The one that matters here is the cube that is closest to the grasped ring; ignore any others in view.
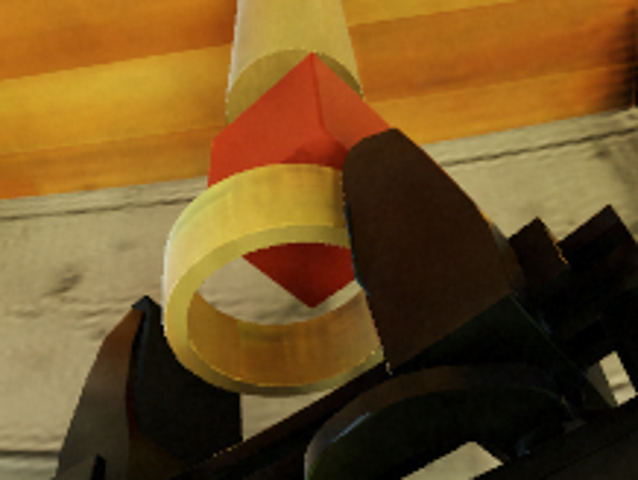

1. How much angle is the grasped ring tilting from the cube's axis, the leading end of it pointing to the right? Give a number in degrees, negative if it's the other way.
-5
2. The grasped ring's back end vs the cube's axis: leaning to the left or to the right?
right
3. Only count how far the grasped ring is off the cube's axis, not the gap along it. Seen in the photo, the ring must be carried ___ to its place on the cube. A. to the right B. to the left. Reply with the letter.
A
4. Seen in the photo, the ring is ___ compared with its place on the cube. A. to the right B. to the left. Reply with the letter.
B
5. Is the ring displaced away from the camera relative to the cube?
Yes
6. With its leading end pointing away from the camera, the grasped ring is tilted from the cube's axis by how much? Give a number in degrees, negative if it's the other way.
-3
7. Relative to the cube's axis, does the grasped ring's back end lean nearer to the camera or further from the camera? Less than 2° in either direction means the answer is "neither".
further
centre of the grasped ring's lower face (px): (284, 258)
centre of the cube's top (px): (317, 228)
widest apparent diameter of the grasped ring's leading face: 236 px
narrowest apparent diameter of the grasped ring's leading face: 172 px
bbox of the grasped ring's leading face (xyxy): [165, 163, 400, 336]
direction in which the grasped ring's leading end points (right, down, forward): [-0.05, -0.47, 0.88]
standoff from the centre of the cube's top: 0.006 m
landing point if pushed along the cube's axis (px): (283, 237)
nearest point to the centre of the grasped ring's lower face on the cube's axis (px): (318, 249)
